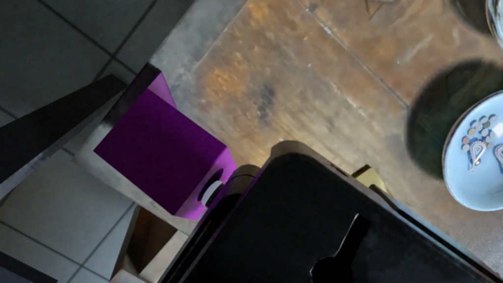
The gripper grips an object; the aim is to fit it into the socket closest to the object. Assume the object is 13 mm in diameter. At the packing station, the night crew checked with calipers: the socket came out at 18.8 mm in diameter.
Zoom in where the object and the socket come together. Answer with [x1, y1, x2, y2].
[150, 140, 250, 240]
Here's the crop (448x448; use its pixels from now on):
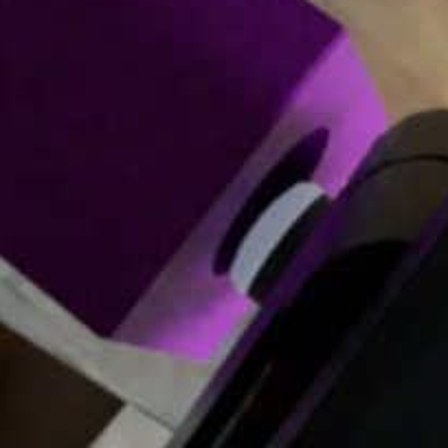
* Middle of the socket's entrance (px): [272, 201]
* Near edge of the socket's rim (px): [255, 188]
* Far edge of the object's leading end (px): [266, 228]
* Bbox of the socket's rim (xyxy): [212, 126, 329, 276]
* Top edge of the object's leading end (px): [296, 174]
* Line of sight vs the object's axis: 81 degrees
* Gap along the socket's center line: 1.3 mm
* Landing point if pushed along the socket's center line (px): [248, 215]
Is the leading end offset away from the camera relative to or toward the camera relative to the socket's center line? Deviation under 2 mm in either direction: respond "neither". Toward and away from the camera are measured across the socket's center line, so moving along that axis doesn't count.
Toward
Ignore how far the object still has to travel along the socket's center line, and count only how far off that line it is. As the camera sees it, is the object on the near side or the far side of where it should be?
the near side
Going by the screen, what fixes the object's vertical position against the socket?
Bring it higher
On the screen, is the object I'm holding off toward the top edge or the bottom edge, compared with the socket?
bottom
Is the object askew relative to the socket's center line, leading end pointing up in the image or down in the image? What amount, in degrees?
0 degrees
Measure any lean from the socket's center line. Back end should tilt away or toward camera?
toward
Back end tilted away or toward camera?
away
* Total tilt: 4 degrees
